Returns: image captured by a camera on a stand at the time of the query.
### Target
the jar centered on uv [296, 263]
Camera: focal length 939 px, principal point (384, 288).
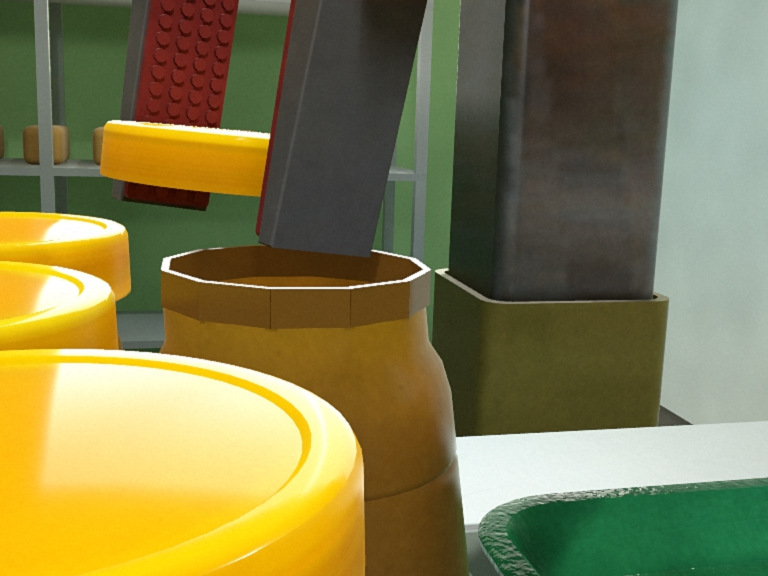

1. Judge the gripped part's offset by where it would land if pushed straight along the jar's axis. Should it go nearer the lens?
Yes
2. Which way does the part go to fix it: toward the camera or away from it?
Toward the camera, 25.4 mm.
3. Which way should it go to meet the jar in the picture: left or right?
Right
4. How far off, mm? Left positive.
11.3 mm
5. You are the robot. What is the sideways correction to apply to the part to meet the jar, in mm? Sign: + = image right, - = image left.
+11.3 mm
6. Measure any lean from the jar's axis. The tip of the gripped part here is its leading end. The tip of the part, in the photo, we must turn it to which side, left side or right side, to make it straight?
right
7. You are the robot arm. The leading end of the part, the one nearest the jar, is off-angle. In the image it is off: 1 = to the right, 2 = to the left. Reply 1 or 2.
2
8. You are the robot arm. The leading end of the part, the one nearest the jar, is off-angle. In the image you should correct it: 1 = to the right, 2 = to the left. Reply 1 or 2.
1
